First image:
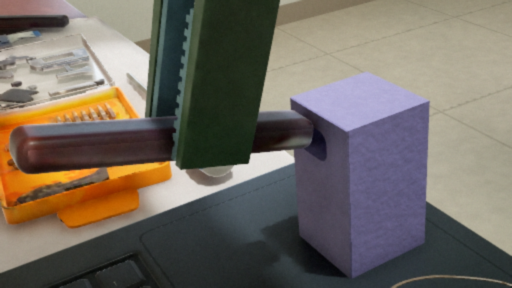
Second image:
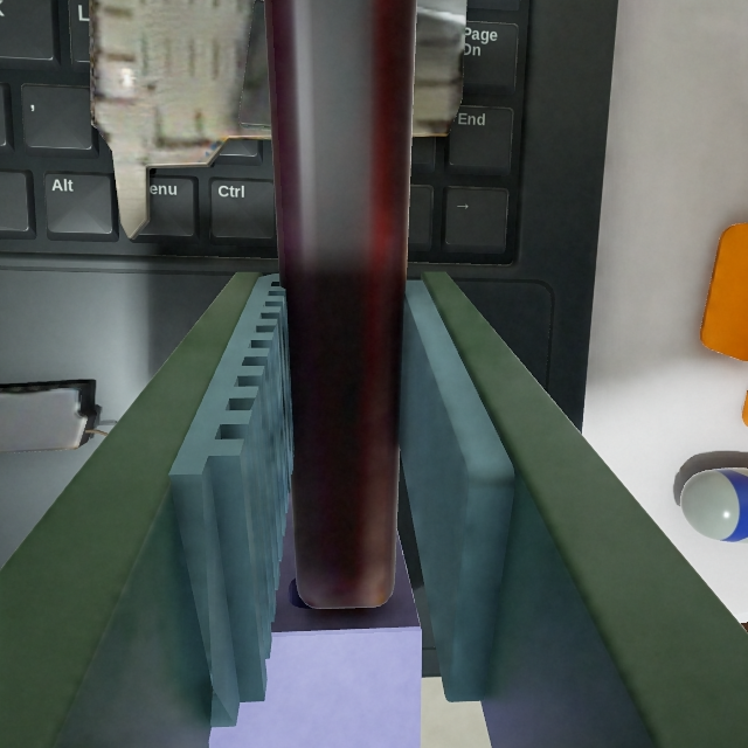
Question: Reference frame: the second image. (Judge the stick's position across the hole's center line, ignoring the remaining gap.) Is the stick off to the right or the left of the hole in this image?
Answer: The right
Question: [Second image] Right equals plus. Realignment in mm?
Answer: -1.7 mm
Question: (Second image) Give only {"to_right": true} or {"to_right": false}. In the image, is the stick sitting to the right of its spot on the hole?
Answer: {"to_right": true}
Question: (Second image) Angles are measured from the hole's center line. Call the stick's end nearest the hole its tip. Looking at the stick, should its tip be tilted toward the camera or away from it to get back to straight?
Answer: toward
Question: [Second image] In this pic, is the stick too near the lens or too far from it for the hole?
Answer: Too near
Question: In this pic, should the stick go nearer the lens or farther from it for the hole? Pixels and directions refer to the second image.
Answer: Farther
